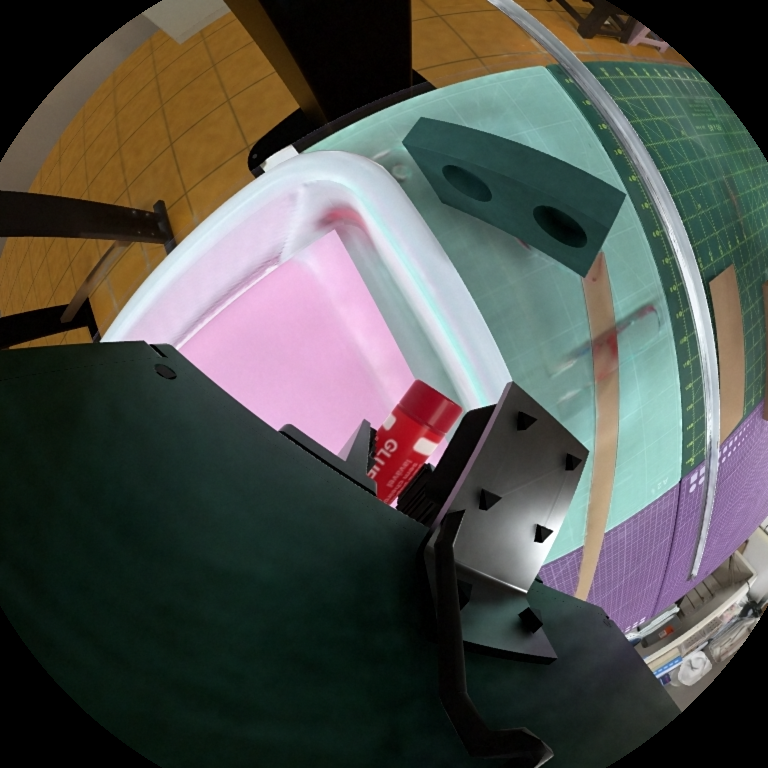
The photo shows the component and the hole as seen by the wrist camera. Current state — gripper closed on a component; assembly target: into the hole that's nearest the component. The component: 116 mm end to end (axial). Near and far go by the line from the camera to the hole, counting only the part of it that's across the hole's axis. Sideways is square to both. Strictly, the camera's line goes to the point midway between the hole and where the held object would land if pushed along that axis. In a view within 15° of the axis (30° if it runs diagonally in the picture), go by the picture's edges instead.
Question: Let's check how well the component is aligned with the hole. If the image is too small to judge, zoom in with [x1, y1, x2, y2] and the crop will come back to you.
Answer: [240, 100, 690, 550]
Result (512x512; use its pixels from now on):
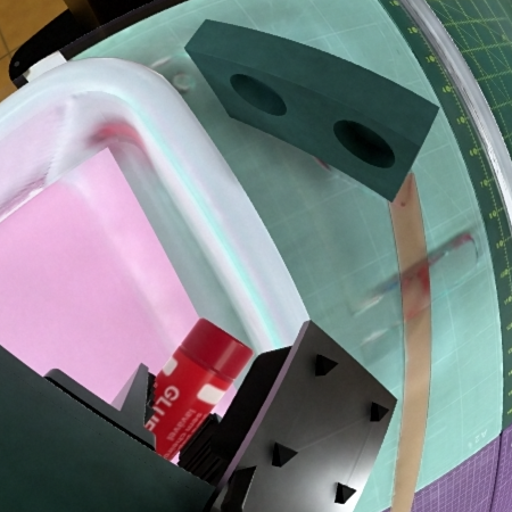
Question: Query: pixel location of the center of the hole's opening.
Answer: (363, 144)
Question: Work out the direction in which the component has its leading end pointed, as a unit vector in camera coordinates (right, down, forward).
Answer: [0.55, -0.84, -0.06]
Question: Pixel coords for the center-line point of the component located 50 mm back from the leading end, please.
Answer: (161, 431)
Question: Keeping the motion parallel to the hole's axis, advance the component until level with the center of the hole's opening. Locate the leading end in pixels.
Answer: (353, 138)
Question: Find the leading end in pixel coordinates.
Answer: (228, 334)
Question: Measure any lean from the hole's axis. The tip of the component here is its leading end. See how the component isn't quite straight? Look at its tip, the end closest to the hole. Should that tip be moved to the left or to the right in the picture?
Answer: Right
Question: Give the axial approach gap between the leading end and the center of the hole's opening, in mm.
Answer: 98.4 mm
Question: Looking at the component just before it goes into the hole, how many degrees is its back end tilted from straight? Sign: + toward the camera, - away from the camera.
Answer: +13°
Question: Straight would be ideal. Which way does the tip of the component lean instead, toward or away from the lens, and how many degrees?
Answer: Away from the lens, 13°
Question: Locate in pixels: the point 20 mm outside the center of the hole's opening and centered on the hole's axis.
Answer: (342, 181)
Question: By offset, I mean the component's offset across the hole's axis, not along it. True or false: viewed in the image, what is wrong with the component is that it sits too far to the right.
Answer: False
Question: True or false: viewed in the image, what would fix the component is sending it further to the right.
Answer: True
